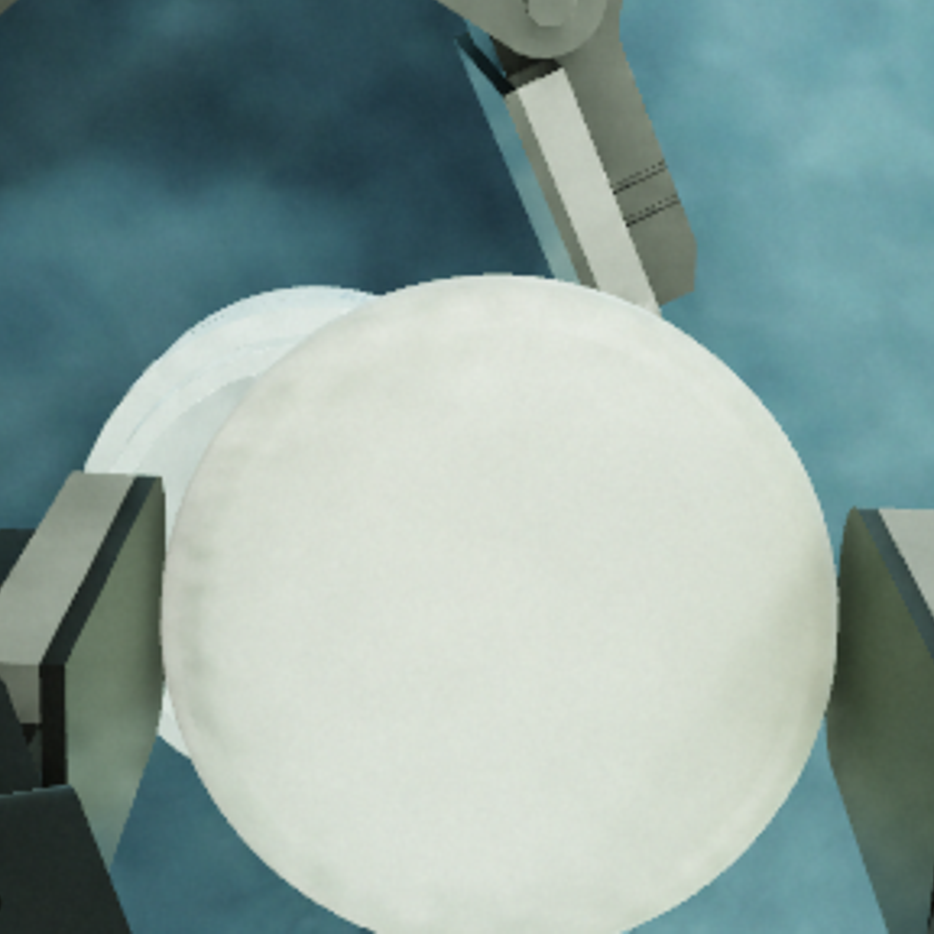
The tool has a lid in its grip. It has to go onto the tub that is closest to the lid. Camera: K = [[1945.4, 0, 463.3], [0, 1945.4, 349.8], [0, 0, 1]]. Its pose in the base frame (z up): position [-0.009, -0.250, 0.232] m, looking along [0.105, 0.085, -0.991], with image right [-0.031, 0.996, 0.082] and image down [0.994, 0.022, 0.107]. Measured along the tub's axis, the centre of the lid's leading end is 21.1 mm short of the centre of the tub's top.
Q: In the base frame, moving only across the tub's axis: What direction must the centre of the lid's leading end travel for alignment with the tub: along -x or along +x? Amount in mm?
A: 2.5 mm +x
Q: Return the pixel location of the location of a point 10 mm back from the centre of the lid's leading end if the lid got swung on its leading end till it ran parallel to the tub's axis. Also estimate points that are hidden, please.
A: (509, 628)
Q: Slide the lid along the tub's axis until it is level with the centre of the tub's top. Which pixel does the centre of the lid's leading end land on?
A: (475, 548)
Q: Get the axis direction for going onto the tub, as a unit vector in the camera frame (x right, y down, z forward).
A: [-0.08, -0.11, 0.99]
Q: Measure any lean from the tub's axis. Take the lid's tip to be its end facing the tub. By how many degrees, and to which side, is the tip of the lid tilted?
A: 4° to the right
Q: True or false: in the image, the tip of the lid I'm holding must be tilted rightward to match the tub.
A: False
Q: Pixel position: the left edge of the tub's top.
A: (85, 576)
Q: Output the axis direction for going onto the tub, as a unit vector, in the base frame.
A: [0.00, 0.00, -1.00]
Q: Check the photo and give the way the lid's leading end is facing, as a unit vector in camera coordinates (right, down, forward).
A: [-0.01, -0.05, 1.00]
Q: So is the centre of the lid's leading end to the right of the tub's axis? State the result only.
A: Yes
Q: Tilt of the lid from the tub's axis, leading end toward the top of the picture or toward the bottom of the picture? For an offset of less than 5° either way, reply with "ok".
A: ok
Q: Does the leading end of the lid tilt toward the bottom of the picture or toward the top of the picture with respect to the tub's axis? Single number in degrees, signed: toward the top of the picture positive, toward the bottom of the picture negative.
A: -4
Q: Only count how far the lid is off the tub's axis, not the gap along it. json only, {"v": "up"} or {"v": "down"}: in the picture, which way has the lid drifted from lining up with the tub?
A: {"v": "up"}
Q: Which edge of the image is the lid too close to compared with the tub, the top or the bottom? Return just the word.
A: top
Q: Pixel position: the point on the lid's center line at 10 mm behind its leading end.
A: (499, 621)
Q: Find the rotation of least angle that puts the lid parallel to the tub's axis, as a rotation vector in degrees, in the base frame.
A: [-4, 3, 0]
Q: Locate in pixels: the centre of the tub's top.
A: (319, 571)
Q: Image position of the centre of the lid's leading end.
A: (497, 599)
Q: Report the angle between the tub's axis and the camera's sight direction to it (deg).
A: 13
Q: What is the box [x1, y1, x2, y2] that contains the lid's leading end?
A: [173, 276, 819, 917]
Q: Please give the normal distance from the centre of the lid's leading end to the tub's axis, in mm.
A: 15.1
